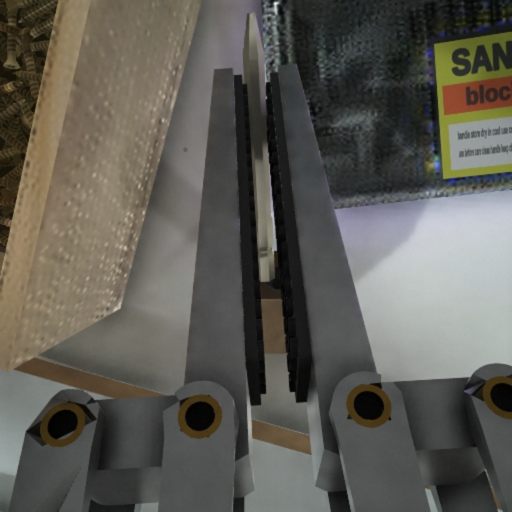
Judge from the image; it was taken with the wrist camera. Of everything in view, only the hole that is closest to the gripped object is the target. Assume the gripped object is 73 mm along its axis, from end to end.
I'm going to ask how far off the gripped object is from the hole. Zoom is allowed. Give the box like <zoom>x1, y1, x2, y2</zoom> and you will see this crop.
<zoom>190, 180, 320, 310</zoom>
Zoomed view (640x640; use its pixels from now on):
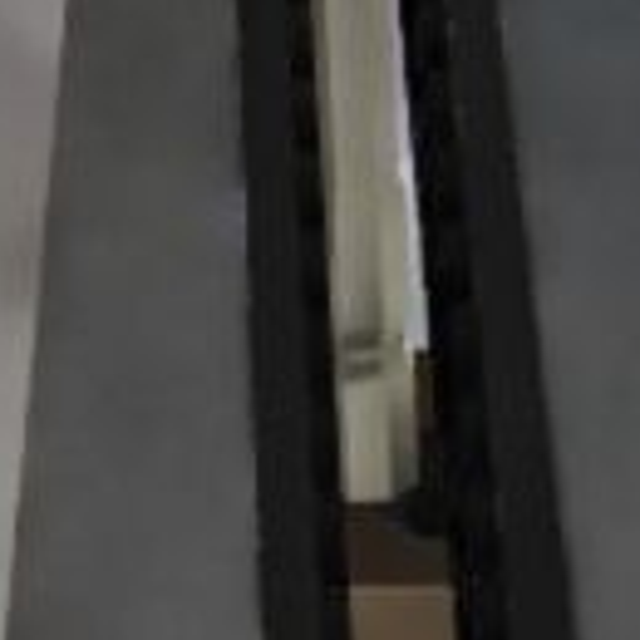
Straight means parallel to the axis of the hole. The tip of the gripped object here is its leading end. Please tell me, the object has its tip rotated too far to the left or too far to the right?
Too far to the right.
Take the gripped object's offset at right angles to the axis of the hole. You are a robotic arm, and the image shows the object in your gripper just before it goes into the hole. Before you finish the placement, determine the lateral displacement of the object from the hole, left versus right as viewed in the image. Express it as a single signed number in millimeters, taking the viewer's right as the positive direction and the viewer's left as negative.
-4.9 mm
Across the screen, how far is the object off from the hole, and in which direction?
4.9 mm to the left
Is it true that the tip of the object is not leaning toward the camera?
No
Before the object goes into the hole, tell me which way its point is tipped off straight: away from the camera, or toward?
Toward
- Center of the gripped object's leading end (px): (369, 474)
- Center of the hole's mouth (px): (447, 482)
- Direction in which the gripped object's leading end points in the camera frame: [0.05, 0.86, 0.51]
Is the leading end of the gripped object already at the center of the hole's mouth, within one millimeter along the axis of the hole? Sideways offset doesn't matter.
Yes
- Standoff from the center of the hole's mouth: 0.8 mm
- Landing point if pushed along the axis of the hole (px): (368, 483)
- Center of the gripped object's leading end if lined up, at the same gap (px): (448, 473)
